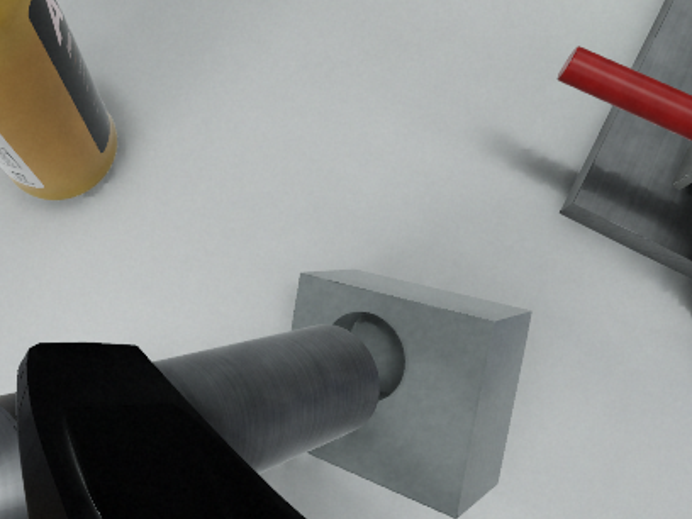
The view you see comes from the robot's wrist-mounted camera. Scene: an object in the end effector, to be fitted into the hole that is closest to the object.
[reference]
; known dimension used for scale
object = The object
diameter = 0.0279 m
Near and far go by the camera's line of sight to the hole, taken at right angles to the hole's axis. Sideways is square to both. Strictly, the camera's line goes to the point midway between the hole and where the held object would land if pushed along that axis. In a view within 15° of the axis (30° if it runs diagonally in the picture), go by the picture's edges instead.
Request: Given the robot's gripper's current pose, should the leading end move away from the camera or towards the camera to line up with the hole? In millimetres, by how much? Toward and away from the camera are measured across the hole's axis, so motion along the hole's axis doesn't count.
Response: Away, 13.6 mm
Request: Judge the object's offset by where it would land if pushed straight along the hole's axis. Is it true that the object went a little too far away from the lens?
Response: No
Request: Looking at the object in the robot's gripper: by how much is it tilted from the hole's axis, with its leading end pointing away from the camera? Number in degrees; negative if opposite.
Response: -3
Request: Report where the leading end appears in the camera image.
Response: (333, 377)
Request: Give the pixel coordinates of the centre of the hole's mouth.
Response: (362, 356)
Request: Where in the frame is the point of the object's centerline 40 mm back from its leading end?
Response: (234, 410)
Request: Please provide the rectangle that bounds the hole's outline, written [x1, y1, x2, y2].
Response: [322, 311, 404, 402]
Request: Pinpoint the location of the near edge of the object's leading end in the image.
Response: (379, 364)
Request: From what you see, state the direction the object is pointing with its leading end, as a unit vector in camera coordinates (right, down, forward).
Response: [0.68, -0.03, 0.74]
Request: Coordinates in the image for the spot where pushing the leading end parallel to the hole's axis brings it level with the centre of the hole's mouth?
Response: (403, 356)
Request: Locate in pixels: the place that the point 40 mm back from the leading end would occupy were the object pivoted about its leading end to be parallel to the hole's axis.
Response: (241, 405)
